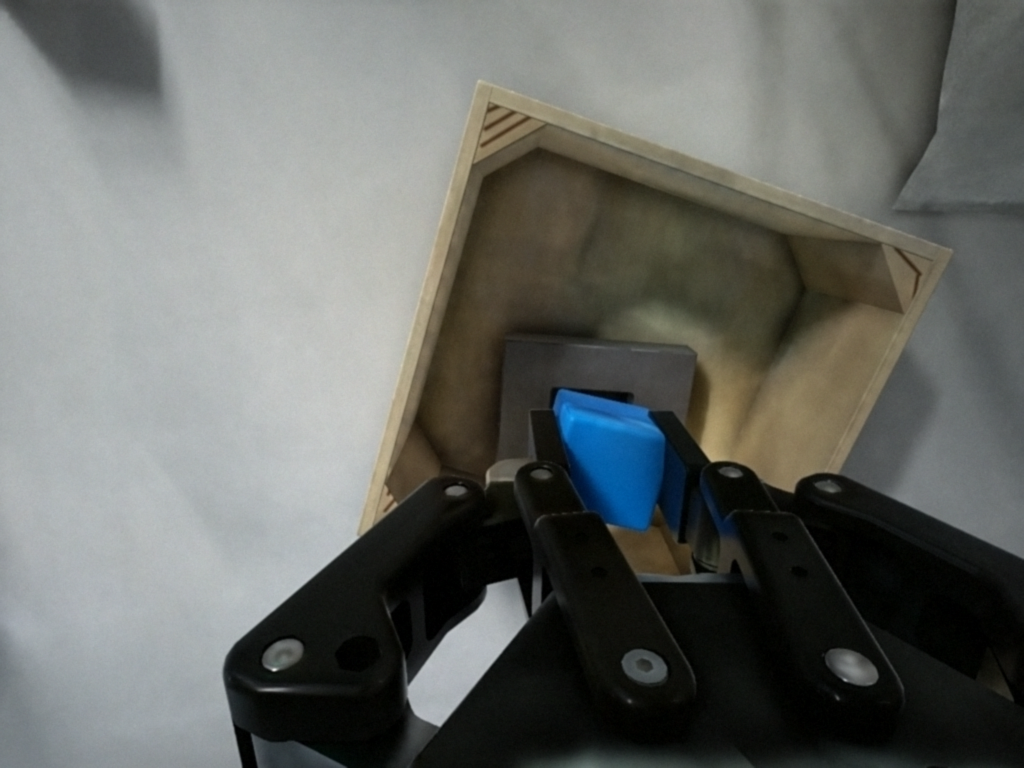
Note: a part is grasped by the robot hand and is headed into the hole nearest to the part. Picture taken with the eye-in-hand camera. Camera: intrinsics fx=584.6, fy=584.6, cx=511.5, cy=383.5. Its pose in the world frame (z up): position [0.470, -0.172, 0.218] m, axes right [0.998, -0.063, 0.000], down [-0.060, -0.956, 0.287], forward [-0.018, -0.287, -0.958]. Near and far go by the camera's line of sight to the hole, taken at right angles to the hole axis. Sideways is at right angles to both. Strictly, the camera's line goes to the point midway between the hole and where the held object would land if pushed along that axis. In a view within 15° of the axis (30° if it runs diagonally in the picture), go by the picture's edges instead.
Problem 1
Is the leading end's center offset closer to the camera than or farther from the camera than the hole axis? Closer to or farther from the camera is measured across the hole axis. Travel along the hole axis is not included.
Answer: closer

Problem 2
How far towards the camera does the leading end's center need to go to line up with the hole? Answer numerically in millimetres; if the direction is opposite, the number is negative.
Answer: -8

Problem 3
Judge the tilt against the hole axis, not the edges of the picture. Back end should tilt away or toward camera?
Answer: away

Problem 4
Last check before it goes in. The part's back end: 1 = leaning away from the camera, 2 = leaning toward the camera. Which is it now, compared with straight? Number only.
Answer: 2

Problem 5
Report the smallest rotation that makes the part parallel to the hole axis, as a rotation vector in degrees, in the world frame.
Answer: [3, -2, 0]

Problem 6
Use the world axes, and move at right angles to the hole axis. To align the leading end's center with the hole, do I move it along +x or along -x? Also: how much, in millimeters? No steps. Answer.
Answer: +x, 2 mm

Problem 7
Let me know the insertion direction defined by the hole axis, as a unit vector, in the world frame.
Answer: [0.00, 0.00, -1.00]

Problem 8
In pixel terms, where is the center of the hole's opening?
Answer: (588, 426)

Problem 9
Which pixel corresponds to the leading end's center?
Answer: (592, 439)

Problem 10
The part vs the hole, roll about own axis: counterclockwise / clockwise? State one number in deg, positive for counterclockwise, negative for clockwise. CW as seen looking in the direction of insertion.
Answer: -9

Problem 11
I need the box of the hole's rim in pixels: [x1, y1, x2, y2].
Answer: [543, 386, 634, 465]

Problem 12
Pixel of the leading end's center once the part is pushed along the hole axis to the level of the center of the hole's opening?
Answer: (581, 407)

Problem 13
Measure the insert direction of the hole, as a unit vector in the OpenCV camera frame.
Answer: [0.00, -0.29, 0.96]

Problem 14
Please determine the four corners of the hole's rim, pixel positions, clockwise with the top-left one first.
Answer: (550, 386), (634, 392), (624, 465), (543, 459)

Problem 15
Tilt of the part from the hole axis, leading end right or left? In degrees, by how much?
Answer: left, 2 degrees

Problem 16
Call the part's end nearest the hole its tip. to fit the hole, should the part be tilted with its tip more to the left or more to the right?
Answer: right

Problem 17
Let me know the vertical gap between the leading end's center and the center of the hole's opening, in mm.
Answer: 31 mm

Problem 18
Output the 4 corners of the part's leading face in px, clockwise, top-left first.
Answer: (558, 387), (650, 408), (625, 489), (535, 470)

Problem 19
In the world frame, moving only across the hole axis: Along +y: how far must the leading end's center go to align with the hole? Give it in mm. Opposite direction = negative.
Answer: -8
